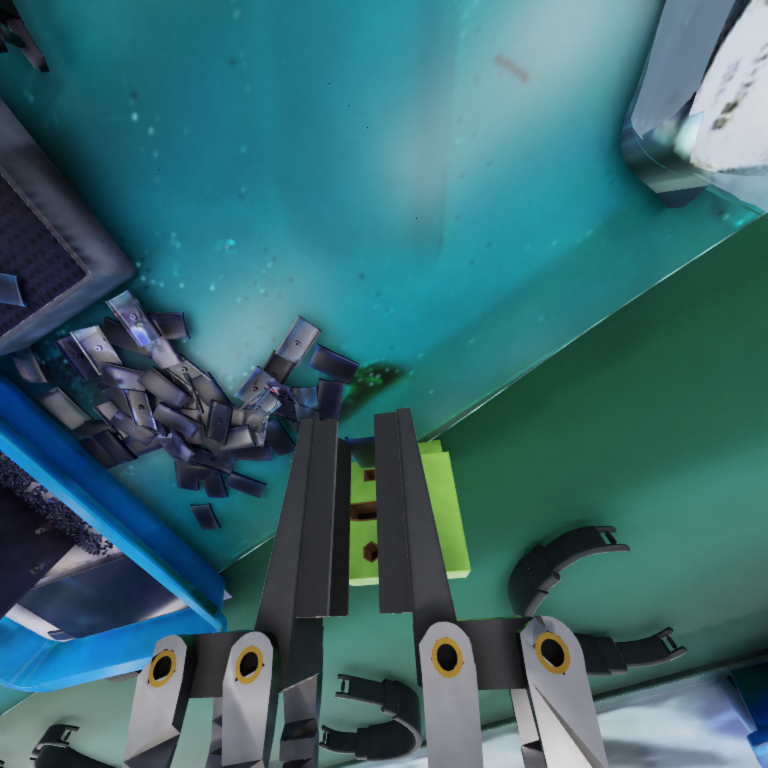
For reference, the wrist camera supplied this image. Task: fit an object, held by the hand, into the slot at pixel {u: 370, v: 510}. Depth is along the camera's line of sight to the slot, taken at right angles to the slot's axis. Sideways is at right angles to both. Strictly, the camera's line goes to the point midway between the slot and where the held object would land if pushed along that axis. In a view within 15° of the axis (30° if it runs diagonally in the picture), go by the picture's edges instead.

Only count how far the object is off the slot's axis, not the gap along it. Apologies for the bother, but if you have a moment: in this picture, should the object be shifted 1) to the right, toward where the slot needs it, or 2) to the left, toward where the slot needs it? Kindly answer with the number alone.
2

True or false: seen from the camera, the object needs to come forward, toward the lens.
True
